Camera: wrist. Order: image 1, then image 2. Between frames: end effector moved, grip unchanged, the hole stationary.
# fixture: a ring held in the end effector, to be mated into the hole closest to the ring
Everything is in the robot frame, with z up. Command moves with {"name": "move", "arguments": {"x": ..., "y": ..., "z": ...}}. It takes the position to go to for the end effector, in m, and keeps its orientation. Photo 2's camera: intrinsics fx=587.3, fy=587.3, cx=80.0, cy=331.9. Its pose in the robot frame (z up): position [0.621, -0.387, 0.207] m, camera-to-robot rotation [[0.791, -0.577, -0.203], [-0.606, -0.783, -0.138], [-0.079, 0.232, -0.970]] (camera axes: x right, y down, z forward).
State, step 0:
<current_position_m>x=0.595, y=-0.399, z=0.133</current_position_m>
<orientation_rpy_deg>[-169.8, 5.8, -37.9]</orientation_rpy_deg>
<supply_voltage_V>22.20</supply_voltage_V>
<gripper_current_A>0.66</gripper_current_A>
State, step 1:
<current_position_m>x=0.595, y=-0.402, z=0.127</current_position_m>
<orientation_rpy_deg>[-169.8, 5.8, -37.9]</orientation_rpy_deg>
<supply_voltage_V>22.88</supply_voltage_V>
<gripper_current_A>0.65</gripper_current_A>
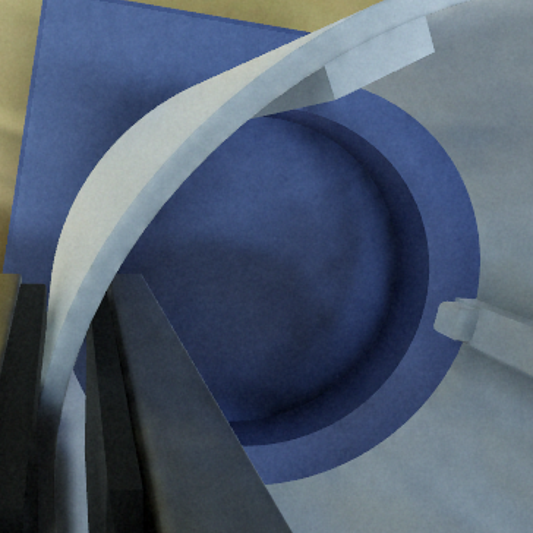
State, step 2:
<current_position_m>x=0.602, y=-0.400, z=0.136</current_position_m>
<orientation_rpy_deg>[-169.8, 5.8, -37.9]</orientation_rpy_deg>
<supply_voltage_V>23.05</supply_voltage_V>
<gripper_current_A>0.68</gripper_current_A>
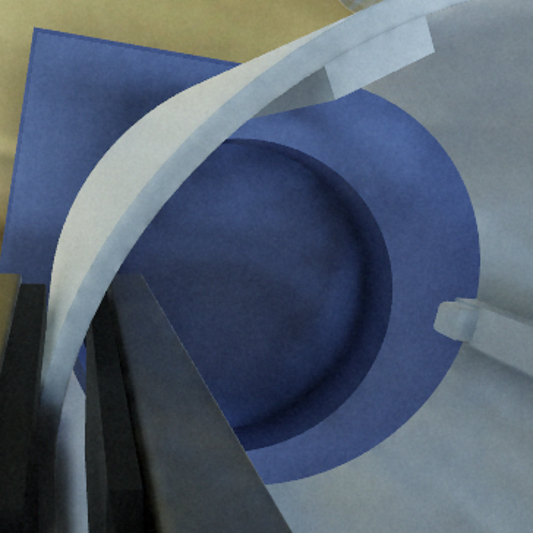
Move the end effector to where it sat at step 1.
{"name": "move", "arguments": {"x": 0.595, "y": -0.402, "z": 0.127}}

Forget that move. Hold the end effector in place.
{"name": "move", "arguments": {"x": 0.602, "y": -0.400, "z": 0.136}}
